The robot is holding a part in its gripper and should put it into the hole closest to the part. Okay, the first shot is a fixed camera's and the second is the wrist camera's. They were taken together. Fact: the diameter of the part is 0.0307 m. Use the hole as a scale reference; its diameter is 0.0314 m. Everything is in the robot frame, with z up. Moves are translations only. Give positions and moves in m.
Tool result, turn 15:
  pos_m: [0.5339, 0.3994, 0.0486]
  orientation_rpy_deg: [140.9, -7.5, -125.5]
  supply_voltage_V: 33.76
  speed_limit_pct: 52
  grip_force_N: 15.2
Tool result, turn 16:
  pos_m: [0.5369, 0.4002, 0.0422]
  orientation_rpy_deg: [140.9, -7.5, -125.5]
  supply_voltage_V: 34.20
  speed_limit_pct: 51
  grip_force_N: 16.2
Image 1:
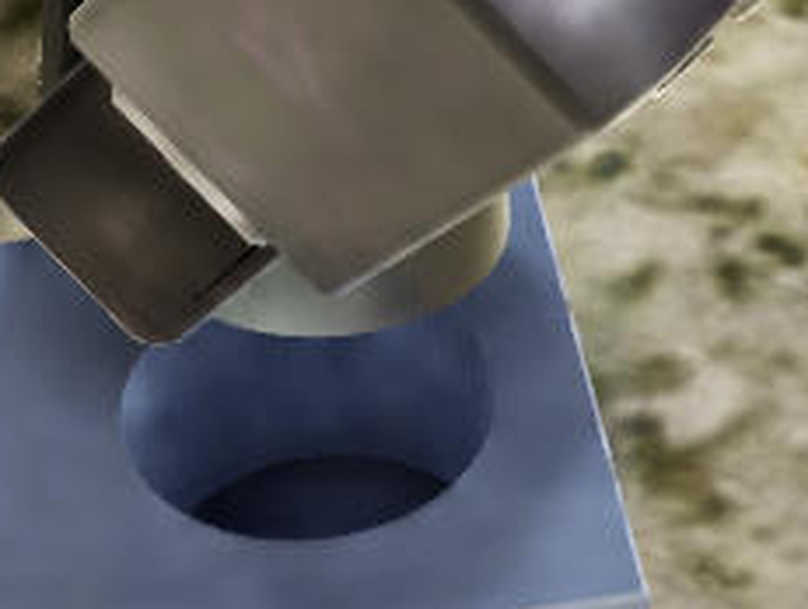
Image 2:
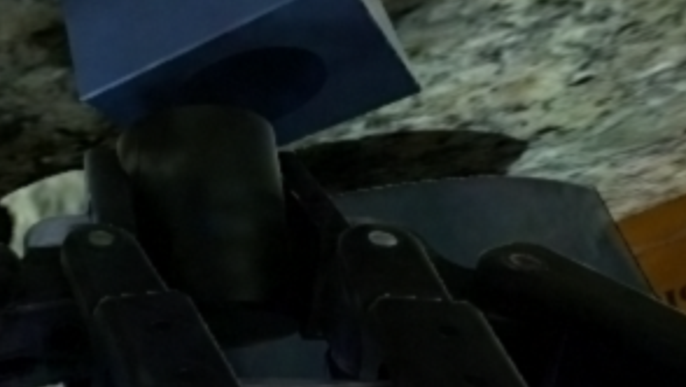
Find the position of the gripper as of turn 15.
[0.5339, 0.3994, 0.0486]
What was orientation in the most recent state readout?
[140.9, -7.5, -125.5]
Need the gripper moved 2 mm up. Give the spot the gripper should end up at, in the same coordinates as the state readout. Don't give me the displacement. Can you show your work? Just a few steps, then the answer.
Now at [0.5369, 0.4002, 0.0422]
Move by [0.0000, 0.0000, 0.0020]
x: 0.5369 + 0.0000 = 0.5369
y: 0.4002 + 0.0000 = 0.4002
z: 0.0422 + 0.0020 = 0.0442
Answer: [0.5369, 0.4002, 0.0442]
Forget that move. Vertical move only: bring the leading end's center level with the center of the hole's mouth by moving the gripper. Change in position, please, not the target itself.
[0.0000, 0.0000, -0.0077]
